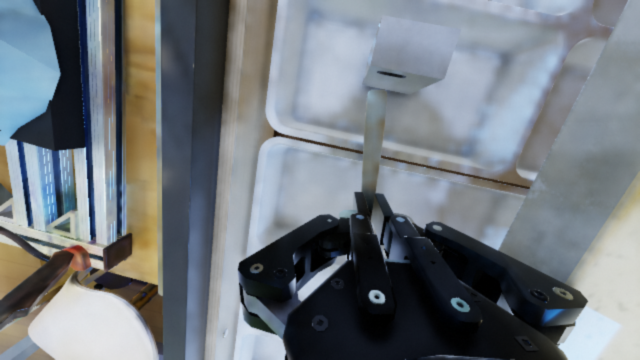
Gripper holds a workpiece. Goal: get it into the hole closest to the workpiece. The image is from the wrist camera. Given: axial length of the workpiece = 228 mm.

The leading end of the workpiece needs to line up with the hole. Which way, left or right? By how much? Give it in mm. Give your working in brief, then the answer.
Leading end at [377, 90], hole at [391, 74]
Gap along the axis ≈ 12.8 mm
Pushed straight in, it lands at [382, 71]
Its miss has a component of 9.4 px left
Scale that way ≈ 1.41 px/mm
Offset = 9.4 / 1.41 = 6.7 mm
Final answer: 6.7 mm right
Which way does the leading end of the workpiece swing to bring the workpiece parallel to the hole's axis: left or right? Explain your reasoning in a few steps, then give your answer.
Leading end at [377, 90]
50 mm back along its center line: [371, 158]
If it were straight, that would be at [360, 156]
The difference has a component of 11.1 px right
At about 1.3 px/mm, that's 11.1 / 1.3 = 8.5 mm
Its tail end leans asin(8.5 / 50) = 10° that way, so its leading end points left
Final answer: right
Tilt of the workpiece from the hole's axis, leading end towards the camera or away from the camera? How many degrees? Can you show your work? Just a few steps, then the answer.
If it were straight, the workpiece would be seen about 81° from end-on
It's seen about 75° from end-on
Its tail end leans 81 - 75 = 6° towards the camera, so its leading end points away from the camera
Final answer: 6° away
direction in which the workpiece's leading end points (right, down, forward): [0.06, -0.99, -0.14]
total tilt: 12°
